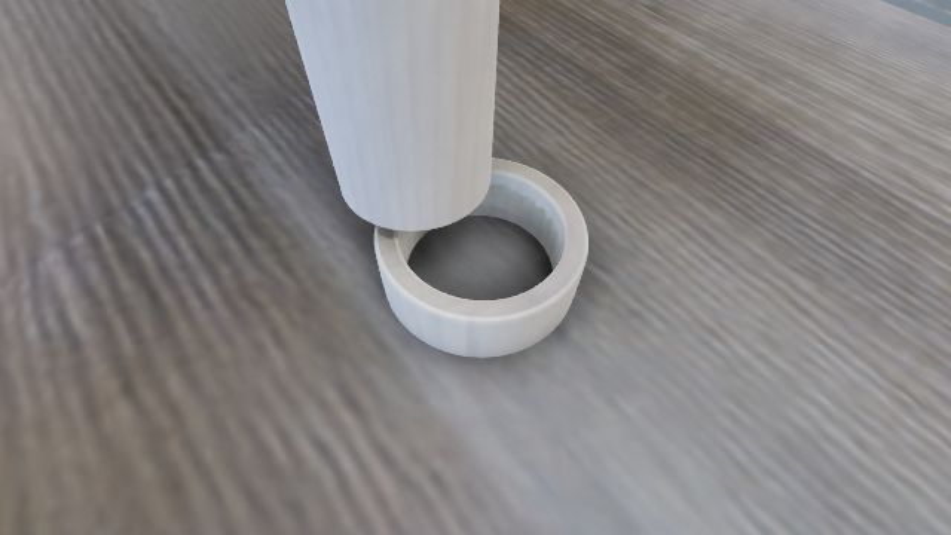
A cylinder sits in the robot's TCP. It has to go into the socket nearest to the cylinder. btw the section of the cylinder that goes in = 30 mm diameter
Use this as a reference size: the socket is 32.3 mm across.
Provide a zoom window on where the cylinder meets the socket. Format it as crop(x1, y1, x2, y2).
crop(190, 0, 680, 490)
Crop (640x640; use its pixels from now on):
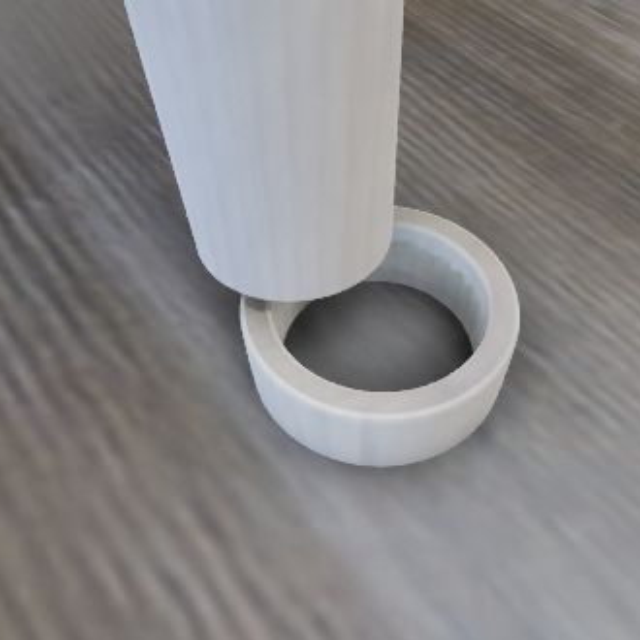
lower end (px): (295, 229)
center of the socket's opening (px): (379, 296)
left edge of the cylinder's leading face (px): (196, 232)
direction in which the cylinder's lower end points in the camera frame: [-0.02, 0.60, 0.80]
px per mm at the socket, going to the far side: 5.1
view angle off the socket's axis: 41 degrees
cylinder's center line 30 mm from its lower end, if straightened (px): (272, 34)
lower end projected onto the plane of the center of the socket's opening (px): (297, 247)
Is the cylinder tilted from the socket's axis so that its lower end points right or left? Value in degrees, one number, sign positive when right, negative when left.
0
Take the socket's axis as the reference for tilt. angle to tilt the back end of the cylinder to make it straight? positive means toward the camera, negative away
+2°
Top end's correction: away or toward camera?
toward
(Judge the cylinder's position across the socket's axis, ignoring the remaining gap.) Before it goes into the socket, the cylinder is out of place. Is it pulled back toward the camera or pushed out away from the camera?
Pushed out
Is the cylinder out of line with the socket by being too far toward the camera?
No
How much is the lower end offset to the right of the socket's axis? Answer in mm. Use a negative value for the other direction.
-12.5
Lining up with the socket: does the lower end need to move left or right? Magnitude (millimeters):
right, 12.5 mm
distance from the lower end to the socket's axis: 16.5 mm
